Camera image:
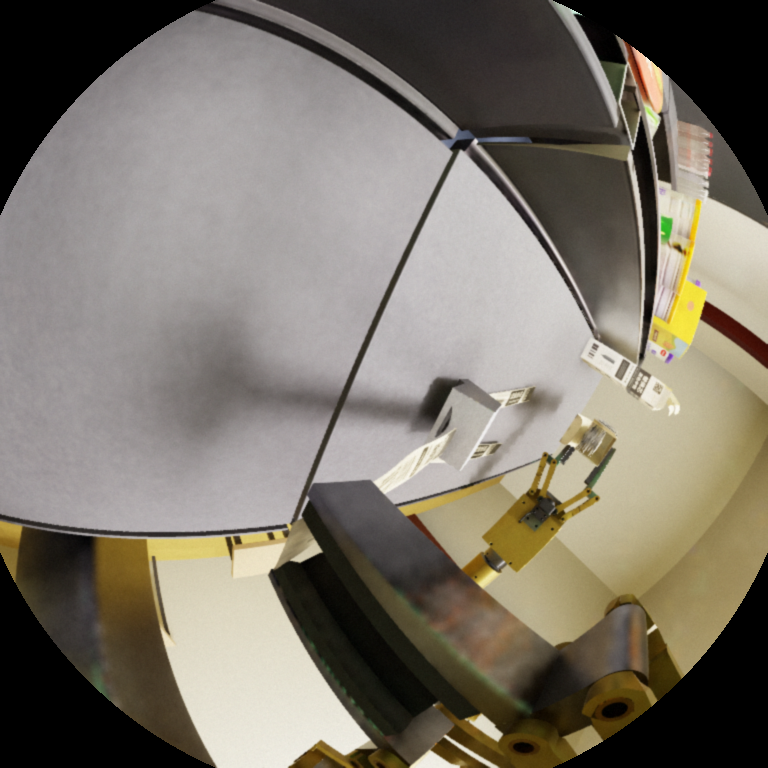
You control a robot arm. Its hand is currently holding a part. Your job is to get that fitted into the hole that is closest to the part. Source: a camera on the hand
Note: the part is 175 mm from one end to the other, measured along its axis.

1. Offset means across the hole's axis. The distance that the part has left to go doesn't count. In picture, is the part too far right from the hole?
Yes
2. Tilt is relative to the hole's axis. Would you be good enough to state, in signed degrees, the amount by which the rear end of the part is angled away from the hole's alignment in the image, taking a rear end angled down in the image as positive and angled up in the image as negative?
-5°
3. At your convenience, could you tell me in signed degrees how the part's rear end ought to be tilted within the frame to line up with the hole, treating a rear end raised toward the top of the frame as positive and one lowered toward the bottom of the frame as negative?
-5°
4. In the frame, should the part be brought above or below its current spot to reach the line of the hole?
Above
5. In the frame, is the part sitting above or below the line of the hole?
Below
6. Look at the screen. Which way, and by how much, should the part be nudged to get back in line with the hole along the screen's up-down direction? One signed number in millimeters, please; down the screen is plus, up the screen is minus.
-12.2 mm
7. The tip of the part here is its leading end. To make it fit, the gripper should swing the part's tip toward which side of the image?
Right
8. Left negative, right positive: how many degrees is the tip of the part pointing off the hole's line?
-3°
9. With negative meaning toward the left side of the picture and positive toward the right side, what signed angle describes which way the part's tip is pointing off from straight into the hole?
-3°
